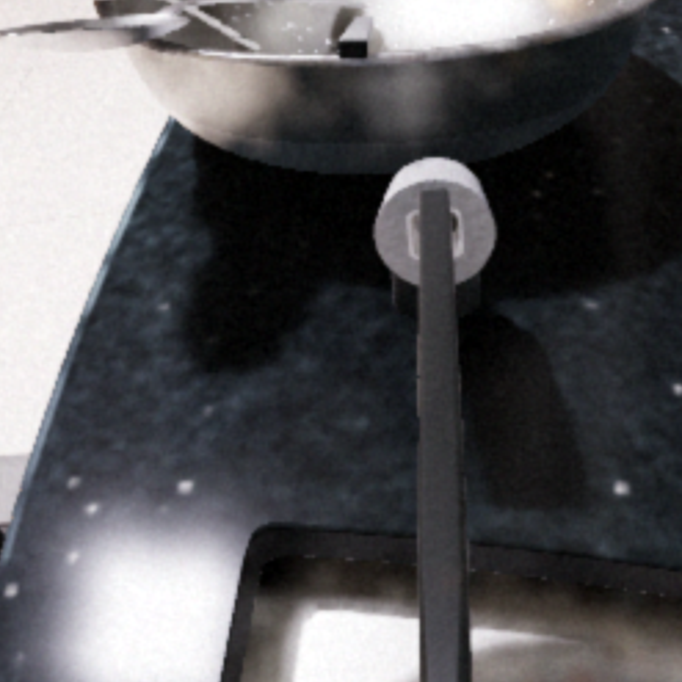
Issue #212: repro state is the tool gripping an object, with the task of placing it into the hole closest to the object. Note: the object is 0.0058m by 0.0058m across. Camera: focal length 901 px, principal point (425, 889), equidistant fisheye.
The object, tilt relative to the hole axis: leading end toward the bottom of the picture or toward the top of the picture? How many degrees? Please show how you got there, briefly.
Leading end at (435, 200)
50 mm back along its center line: (438, 322)
If it were straight, that would be at (434, 243)
The difference has a component of 81.5 px toward the bottom of the picture
At about 6.08 px/mm, that's 81.5 / 6.08 = 13.4 mm
Its rear end leans asin(13.4 / 50) = 16° that way, so its leading end points toward the top of the picture
Final answer: 16° up
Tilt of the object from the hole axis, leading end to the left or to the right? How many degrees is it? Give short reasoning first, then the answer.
Leading end at (435, 200)
50 mm back along its center line: (438, 322)
If it were straight, that would be at (434, 243)
The difference has a component of 4.2 px to the right
At about 6.74 px/mm, that's 4.2 / 6.74 = 0.6 mm
Its rear end leans asin(0.6 / 50) = 1° that way, so its leading end points to the left
Final answer: 1° left
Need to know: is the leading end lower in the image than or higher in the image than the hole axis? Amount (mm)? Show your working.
Leading end at (435, 200), hole at (435, 234)
Gap along the axis ≈ 12.4 mm
Pushed straight in, it lands at (435, 192)
Its miss has a component of 41.2 px toward the top of the picture
Scale that way ≈ 4.36 px/mm
Offset = 41.2 / 4.36 = 9.4 mm
Final answer: 9.4 mm higher
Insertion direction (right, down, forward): [0.01, -0.78, 0.62]
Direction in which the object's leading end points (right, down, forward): [0.00, -0.92, 0.39]
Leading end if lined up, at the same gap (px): (435, 244)
